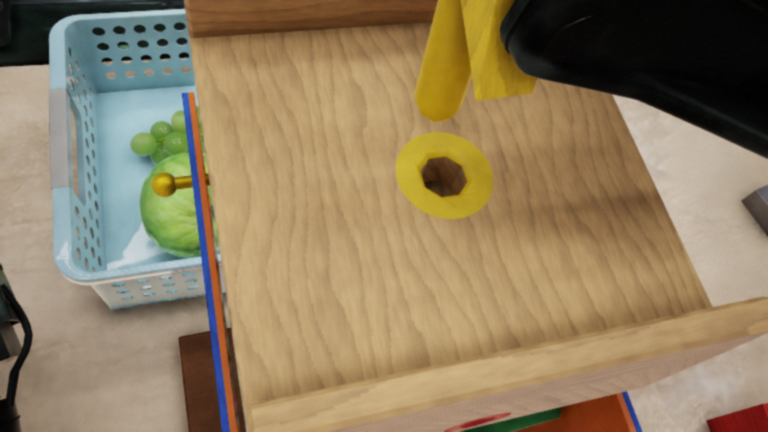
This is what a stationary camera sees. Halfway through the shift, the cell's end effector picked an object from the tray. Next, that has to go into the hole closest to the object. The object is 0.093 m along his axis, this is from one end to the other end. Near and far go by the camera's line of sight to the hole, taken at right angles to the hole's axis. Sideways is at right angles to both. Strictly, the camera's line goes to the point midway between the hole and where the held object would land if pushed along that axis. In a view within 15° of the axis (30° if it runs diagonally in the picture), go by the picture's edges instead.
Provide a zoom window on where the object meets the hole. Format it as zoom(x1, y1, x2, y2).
zoom(260, 0, 570, 310)
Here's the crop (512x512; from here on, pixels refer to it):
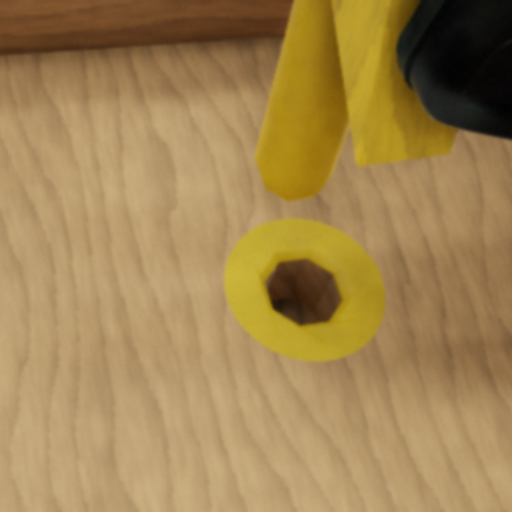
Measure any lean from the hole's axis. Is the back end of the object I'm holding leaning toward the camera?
No.
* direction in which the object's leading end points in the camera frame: [-0.13, 0.51, 0.85]
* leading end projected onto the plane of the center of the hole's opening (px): x=265, y=240
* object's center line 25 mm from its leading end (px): x=332, y=37
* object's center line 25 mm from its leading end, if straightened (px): x=341, y=48
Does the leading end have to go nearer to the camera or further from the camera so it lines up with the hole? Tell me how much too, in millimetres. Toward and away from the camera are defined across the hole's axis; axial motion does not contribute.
nearer, 5 mm
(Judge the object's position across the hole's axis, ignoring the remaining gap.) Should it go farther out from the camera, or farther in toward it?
Farther in toward the camera, 5 mm.
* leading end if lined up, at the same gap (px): x=334, y=229
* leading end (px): x=289, y=178
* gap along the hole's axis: 15 mm
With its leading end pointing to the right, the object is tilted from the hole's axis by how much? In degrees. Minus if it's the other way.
3.2
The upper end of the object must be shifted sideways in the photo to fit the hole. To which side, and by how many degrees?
Right, 3.2°
